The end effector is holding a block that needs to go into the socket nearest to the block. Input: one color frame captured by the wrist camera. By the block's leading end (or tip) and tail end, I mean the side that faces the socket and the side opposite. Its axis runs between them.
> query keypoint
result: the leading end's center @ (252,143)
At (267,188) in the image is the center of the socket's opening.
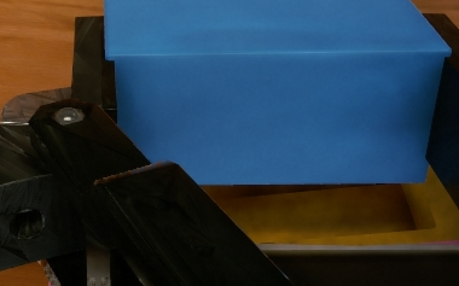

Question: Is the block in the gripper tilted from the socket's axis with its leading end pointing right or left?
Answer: left

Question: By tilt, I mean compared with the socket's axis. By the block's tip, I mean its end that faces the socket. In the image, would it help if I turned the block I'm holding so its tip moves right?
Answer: Yes

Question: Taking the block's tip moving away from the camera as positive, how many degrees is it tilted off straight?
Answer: -5°

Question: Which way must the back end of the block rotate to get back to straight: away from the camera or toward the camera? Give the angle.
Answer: Toward the camera, 5°

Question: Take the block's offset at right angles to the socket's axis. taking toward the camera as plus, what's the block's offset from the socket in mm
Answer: +9.7 mm

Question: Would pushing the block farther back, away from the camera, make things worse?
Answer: No

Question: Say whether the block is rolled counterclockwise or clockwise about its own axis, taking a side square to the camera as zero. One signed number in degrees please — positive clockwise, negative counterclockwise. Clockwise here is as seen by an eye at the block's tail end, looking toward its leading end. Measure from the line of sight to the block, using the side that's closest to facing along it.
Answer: -12

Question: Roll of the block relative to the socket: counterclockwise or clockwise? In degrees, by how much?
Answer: 5° counterclockwise

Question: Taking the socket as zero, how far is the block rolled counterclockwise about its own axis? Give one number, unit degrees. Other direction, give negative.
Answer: 5
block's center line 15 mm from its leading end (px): (258,79)
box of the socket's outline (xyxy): [123, 127, 437, 254]
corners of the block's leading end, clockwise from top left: (104,108), (379,105), (426,185), (106,187)
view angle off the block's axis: 57°
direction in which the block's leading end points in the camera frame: [0.03, 0.89, 0.45]
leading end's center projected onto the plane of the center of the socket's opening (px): (263,219)
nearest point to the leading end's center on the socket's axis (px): (257,113)
